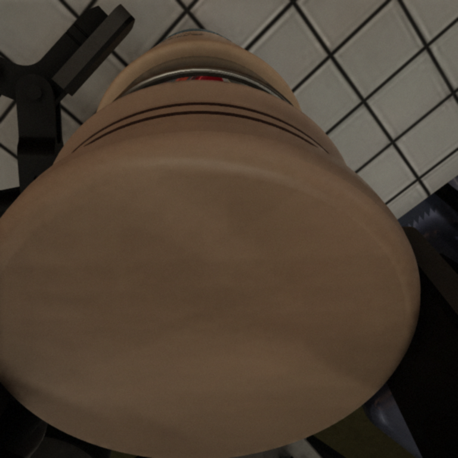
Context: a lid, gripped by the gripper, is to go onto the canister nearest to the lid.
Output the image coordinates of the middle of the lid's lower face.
(204, 238)
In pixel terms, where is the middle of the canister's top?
(204, 194)
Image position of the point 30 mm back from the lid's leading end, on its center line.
(205, 353)
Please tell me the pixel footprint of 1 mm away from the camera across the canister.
3.8
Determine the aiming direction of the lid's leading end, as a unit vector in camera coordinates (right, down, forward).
[-0.06, -0.54, 0.84]
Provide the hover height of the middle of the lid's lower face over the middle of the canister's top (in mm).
12.9 mm
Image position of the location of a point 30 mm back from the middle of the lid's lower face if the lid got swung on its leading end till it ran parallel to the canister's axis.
(209, 343)
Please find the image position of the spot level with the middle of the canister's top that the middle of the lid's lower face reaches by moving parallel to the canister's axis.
(202, 211)
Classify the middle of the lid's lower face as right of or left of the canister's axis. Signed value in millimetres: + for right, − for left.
-0.6
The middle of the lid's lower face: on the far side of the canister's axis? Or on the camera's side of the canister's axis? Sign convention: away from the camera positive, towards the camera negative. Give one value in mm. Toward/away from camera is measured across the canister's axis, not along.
4.4
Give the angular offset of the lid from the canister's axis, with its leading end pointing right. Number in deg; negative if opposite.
1
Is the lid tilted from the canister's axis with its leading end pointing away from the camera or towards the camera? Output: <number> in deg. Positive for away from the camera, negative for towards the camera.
-4
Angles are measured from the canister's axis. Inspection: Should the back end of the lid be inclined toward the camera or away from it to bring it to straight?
The back end should be inclined 4° toward the camera.
